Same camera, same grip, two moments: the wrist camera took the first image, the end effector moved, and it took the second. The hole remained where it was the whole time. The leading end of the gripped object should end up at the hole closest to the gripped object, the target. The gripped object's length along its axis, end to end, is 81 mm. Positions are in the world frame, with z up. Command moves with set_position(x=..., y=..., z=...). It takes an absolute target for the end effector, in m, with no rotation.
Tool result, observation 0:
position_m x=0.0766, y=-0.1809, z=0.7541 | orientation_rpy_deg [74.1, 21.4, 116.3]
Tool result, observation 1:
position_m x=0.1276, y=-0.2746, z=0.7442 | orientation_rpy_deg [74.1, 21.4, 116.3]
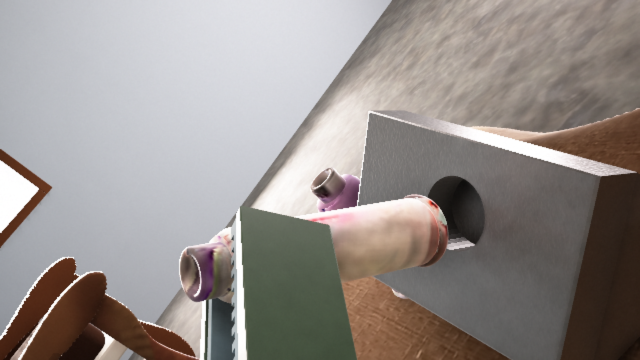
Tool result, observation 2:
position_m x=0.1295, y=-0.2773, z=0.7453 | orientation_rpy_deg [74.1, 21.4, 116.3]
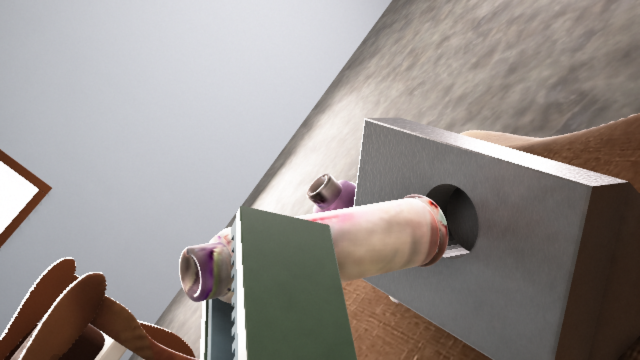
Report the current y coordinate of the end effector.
-0.2773 m
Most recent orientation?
[74.1, 21.4, 116.3]
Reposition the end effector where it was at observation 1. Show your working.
Now at x=0.1295, y=-0.2773, z=0.7453
Move by x=-0.0019, y=0.0027, z=-0.0011
x: 0.1295 - 0.0019 = 0.1276
y: -0.2773 + 0.0027 = -0.2746
z: 0.7453 - 0.0011 = 0.7442
=> set_position(x=0.1276, y=-0.2746, z=0.7442)
